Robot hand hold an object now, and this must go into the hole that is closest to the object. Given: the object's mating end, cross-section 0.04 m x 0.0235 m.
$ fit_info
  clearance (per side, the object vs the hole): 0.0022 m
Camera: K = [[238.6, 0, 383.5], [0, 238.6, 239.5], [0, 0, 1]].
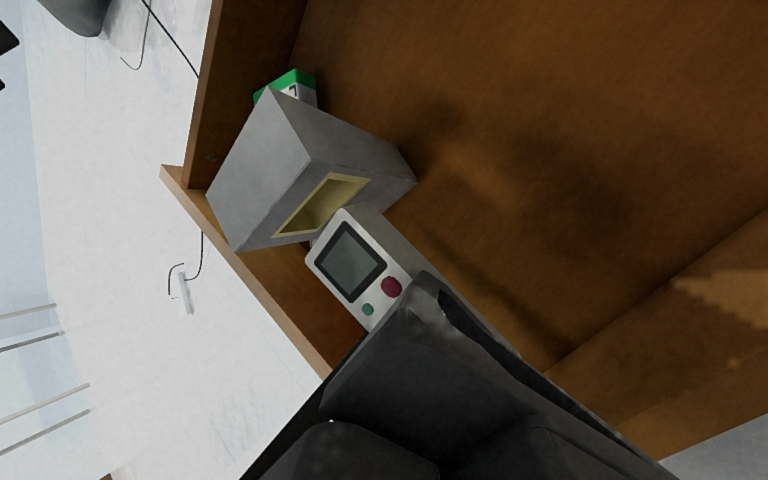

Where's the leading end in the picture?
(334, 229)

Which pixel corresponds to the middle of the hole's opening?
(321, 208)

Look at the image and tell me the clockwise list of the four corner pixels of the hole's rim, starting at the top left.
(328, 178), (363, 183), (316, 228), (278, 233)

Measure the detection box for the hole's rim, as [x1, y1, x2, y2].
[278, 178, 363, 233]

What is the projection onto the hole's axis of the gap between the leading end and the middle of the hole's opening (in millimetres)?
13.8

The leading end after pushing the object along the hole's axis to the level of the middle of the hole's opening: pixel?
(322, 208)

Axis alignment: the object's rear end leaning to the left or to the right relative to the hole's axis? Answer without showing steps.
Right

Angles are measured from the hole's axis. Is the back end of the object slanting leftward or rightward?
It slants rightward.

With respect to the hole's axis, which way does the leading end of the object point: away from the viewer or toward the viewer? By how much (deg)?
0°

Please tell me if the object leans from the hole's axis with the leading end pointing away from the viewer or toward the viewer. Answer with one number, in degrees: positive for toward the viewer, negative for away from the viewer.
0

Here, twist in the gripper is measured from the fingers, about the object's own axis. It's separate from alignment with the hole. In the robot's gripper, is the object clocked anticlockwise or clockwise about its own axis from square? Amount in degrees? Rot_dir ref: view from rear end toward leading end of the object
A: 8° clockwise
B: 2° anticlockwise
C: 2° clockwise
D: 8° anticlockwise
D

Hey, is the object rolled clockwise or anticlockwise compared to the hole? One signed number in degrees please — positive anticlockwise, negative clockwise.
2

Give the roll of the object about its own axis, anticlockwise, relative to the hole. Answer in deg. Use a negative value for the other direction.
2
